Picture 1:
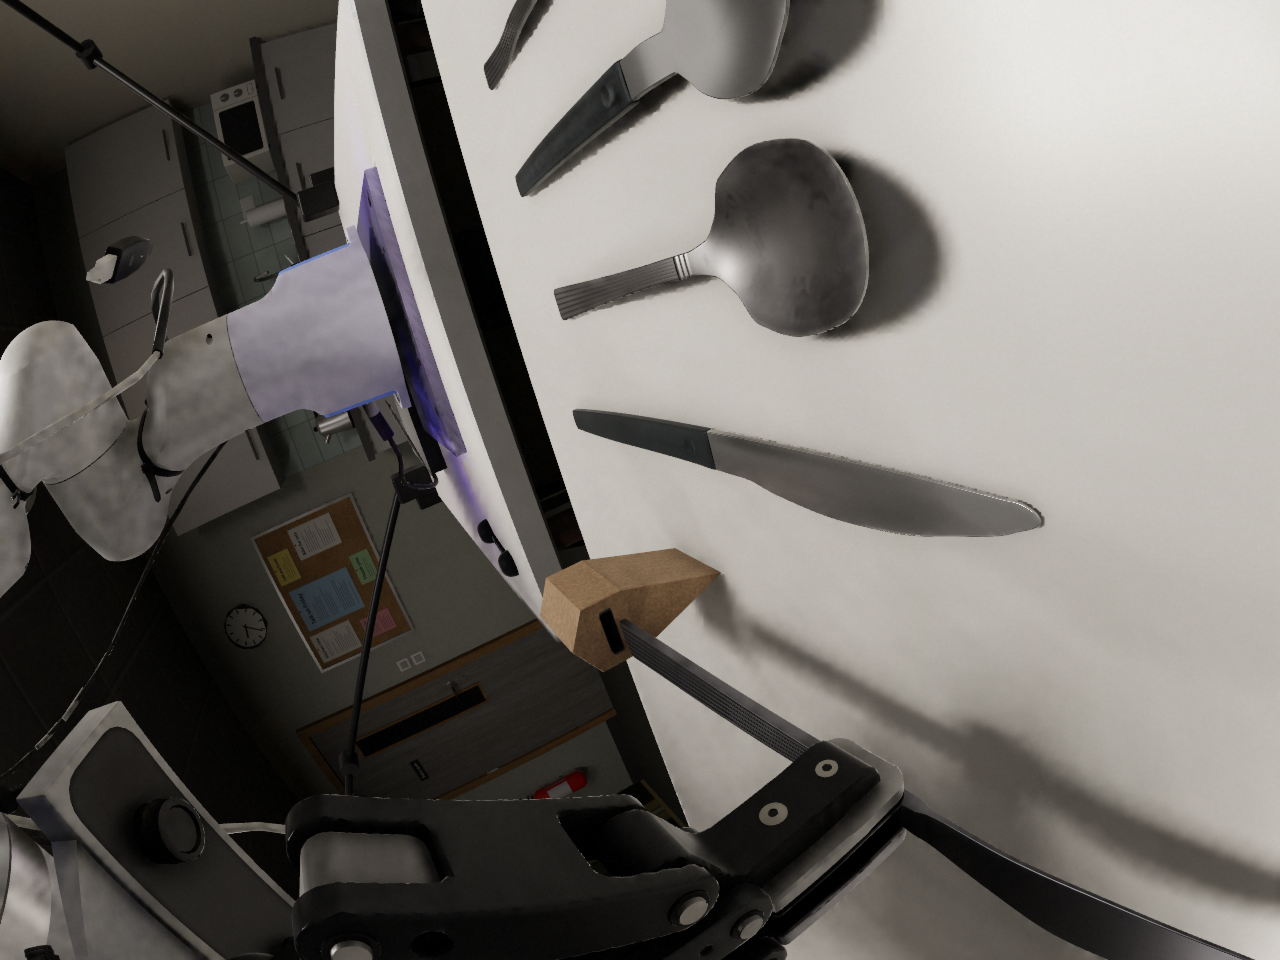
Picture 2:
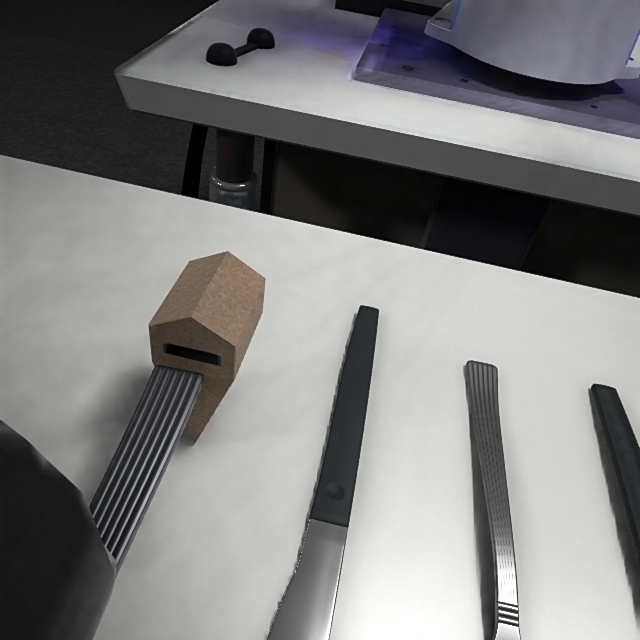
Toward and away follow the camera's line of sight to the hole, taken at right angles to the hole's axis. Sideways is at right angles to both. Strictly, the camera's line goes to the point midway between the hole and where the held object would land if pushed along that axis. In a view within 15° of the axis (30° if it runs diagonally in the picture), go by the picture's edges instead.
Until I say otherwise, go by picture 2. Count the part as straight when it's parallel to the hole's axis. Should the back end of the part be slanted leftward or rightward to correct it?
It should be slanted leftward.

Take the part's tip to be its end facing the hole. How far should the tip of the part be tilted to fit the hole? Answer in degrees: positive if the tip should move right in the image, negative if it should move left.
+2°

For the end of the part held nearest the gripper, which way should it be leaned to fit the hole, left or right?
left

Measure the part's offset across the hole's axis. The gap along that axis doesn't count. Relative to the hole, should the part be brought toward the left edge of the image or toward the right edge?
It should be brought toward the right edge.

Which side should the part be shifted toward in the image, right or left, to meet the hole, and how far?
Right, 0.8 mm

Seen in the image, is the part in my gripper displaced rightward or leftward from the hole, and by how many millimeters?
Leftward, 0.8 mm

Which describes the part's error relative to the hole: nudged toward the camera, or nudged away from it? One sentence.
It's nudged away from the camera.

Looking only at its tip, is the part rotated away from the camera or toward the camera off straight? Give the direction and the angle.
Toward the camera, 3°

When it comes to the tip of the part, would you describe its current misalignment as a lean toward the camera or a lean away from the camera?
Toward

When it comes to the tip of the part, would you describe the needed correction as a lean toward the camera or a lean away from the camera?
Away
